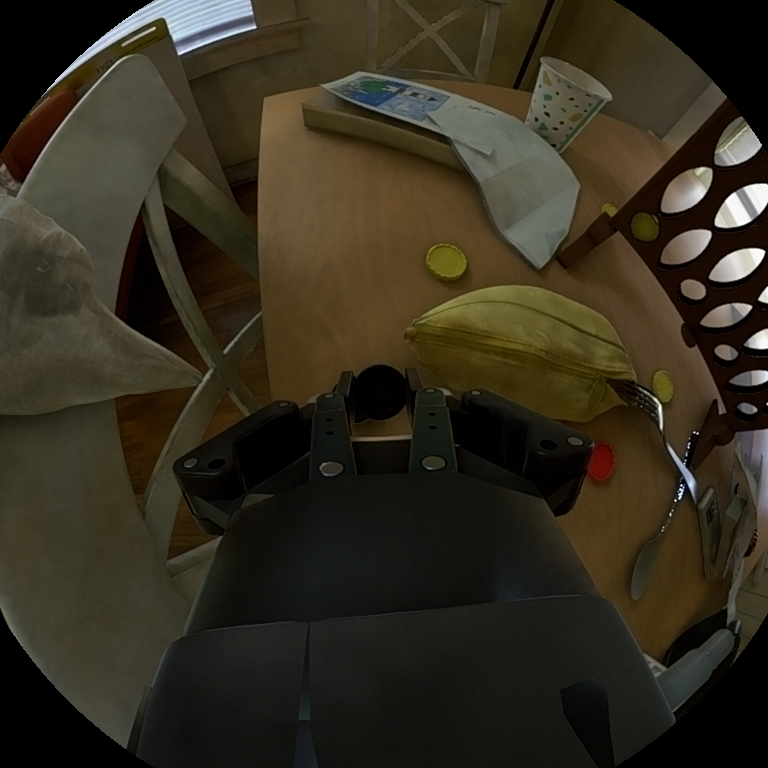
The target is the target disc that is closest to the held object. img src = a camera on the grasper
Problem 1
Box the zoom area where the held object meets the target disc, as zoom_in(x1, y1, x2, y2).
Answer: zoom_in(280, 290, 470, 480)
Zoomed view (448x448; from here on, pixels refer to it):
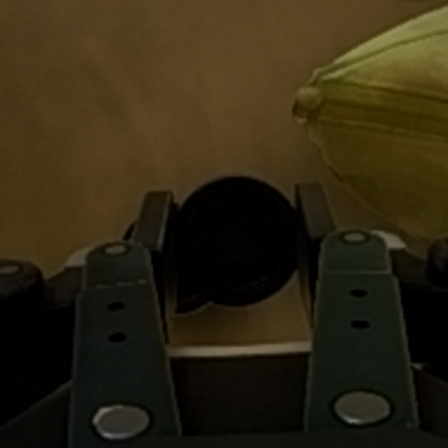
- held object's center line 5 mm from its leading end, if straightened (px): (235, 233)
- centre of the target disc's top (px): (174, 258)
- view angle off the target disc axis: 7°
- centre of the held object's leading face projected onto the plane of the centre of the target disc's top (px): (232, 249)
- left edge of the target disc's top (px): (117, 257)
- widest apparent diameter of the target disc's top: 113 px
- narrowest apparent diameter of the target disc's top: 110 px
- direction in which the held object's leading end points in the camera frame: [-0.06, -0.19, 0.98]
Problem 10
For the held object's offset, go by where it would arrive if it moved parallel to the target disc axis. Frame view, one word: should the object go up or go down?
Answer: down
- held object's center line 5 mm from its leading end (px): (236, 240)
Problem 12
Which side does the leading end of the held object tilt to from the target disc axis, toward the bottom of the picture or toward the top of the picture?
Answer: up
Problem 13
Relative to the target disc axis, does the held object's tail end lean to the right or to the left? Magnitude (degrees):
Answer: 1° right
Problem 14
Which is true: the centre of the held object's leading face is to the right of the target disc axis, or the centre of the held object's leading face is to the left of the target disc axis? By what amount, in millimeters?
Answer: 16 mm right
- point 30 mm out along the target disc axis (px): (167, 244)
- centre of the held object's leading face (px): (235, 236)
